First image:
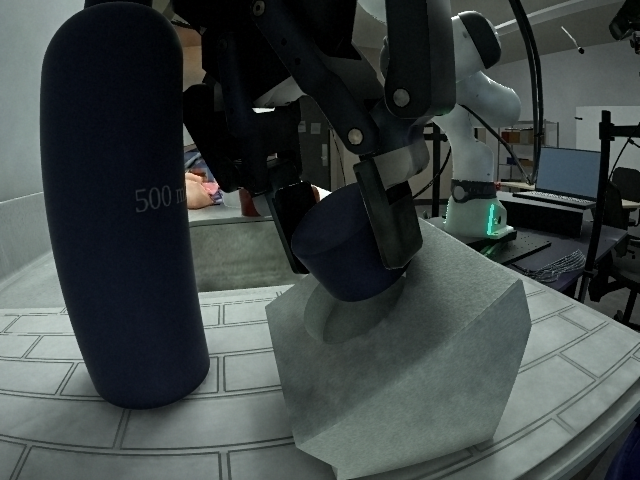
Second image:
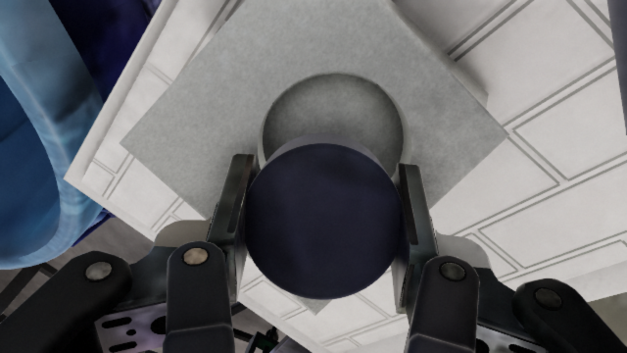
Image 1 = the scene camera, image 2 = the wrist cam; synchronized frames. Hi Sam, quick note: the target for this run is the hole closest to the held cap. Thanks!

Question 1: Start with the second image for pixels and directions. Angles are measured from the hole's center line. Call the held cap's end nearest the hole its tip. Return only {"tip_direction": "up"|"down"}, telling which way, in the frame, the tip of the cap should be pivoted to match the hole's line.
{"tip_direction": "up"}
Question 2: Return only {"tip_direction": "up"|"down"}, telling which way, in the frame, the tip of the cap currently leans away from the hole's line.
{"tip_direction": "down"}
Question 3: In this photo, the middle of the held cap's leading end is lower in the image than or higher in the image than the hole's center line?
lower
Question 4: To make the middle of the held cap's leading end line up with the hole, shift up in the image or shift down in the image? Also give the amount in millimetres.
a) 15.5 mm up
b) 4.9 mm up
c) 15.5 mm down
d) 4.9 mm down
a
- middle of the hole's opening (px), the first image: (351, 293)
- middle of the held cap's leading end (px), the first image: (369, 262)
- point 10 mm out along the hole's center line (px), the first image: (338, 276)
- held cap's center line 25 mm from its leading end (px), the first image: (338, 219)
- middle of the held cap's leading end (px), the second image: (323, 200)
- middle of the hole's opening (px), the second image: (334, 150)
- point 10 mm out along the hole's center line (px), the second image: (335, 157)
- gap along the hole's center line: 1.5 mm
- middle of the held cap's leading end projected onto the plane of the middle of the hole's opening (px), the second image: (322, 198)
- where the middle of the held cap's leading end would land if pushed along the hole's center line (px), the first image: (370, 264)
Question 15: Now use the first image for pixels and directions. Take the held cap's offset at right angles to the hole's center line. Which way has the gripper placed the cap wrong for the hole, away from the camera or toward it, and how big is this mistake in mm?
Away from the camera, 8.5 mm.
